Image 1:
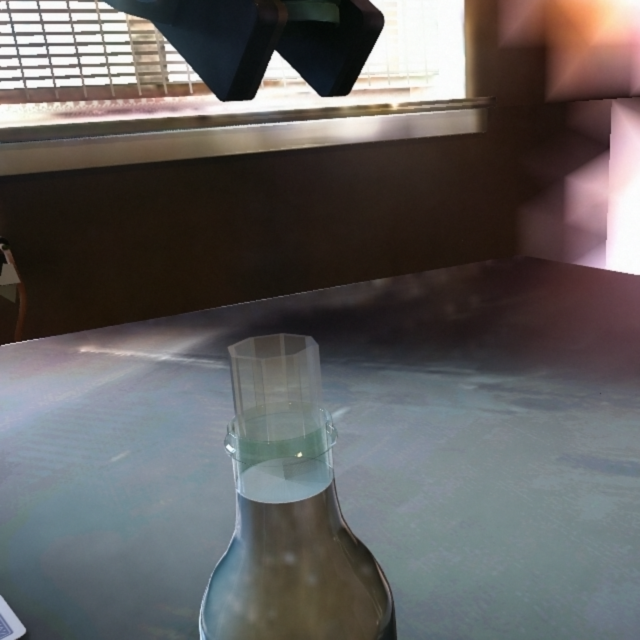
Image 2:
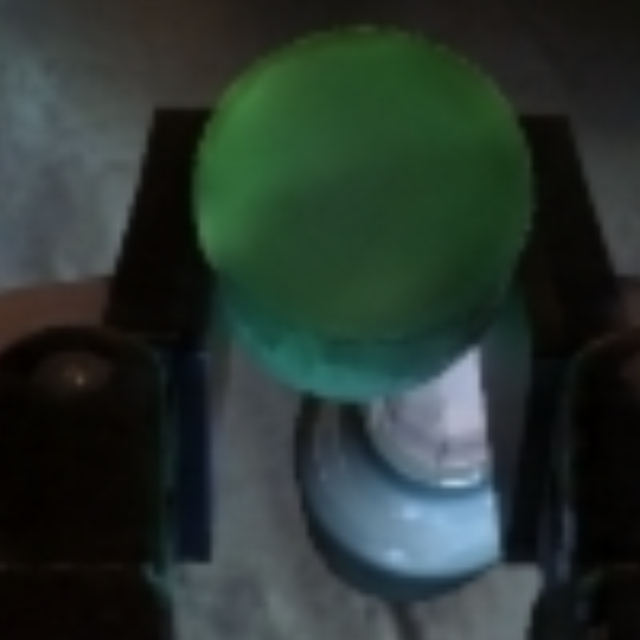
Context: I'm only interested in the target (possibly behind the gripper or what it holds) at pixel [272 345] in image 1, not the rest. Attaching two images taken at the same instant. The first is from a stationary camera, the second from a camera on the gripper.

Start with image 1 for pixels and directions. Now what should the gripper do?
Shift the held cap 8 mm to the left and 13 mm toward the viewer. Then push it straight on.
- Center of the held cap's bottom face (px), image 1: (282, 30)
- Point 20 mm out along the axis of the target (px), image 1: (264, 256)
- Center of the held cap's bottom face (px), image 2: (358, 261)
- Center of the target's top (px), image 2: (462, 369)
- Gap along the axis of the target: 67 mm
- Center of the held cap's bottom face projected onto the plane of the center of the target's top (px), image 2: (349, 399)
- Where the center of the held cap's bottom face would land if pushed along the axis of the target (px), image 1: (306, 327)

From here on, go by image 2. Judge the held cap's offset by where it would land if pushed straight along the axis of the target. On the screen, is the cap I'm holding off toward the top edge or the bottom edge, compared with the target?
bottom
